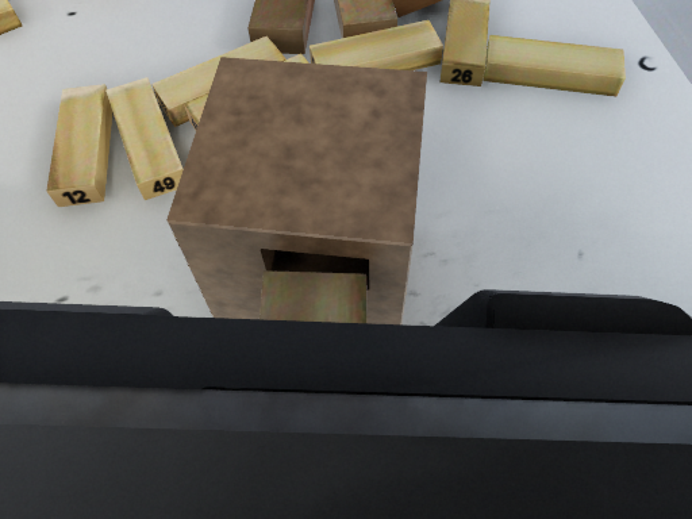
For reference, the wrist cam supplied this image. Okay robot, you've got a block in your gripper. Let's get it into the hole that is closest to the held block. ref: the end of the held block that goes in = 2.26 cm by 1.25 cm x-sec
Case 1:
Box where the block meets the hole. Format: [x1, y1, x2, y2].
[230, 170, 420, 360]
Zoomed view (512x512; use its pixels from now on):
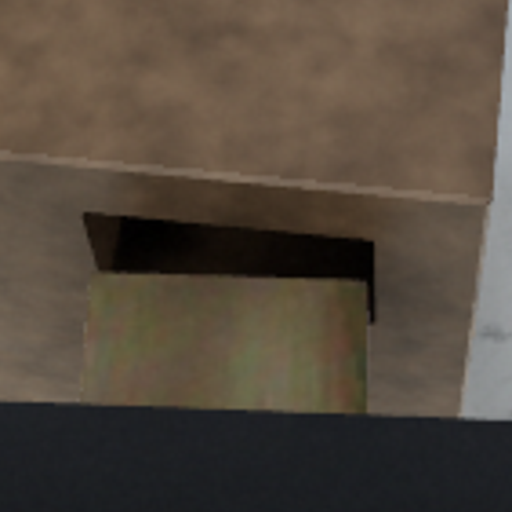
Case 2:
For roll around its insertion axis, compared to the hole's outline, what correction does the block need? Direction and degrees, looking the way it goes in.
Counterclockwise 4°
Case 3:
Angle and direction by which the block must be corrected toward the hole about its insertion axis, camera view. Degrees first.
4° counterclockwise
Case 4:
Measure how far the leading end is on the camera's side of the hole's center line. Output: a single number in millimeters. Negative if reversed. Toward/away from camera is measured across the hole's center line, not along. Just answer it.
0
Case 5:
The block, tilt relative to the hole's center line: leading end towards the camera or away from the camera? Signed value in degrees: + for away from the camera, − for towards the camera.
-3
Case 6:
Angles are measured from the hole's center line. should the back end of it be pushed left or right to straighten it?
left
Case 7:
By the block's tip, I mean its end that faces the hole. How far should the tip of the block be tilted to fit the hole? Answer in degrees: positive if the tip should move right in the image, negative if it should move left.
+7°
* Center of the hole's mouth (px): (233, 270)
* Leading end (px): (230, 306)
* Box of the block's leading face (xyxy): [89, 269, 370, 340]
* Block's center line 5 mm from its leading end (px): (228, 362)
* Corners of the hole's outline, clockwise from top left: (81, 211), (377, 240), (374, 324), (103, 297)
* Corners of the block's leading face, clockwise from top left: (89, 269), (370, 278), (359, 340), (99, 332)
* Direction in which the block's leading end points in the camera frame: [0.01, -0.89, 0.45]
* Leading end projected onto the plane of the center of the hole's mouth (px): (236, 270)
